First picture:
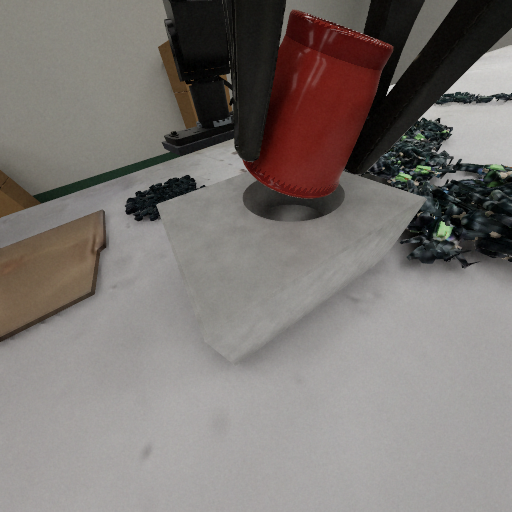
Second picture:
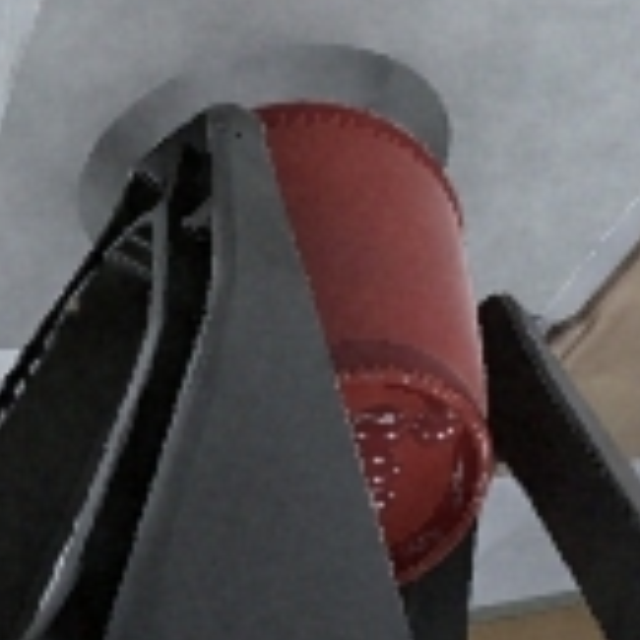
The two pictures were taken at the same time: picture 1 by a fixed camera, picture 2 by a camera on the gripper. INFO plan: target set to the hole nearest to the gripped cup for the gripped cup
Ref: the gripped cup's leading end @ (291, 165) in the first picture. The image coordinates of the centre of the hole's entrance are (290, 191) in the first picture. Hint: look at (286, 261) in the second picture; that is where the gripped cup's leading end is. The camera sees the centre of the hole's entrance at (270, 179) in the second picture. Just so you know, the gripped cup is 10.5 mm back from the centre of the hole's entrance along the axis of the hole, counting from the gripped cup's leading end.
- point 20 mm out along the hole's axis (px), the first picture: (293, 136)
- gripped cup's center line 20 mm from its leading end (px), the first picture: (316, 97)
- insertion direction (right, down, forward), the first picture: [0.11, 0.66, 0.74]
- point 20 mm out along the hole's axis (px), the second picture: (309, 336)
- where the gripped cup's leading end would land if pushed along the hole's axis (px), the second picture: (267, 183)
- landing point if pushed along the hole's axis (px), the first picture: (289, 191)
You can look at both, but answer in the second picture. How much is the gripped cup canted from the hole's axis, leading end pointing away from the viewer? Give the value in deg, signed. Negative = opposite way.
20
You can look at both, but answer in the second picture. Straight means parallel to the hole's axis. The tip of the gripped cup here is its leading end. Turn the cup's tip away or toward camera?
toward
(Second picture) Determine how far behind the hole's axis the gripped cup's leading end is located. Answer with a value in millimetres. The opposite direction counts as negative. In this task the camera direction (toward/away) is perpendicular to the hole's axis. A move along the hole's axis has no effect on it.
0.7
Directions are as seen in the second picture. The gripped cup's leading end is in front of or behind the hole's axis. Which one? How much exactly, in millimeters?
0.7 mm behind
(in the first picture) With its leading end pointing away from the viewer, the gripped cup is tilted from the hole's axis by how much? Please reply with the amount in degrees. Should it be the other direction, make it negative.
8
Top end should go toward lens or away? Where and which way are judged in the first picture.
away
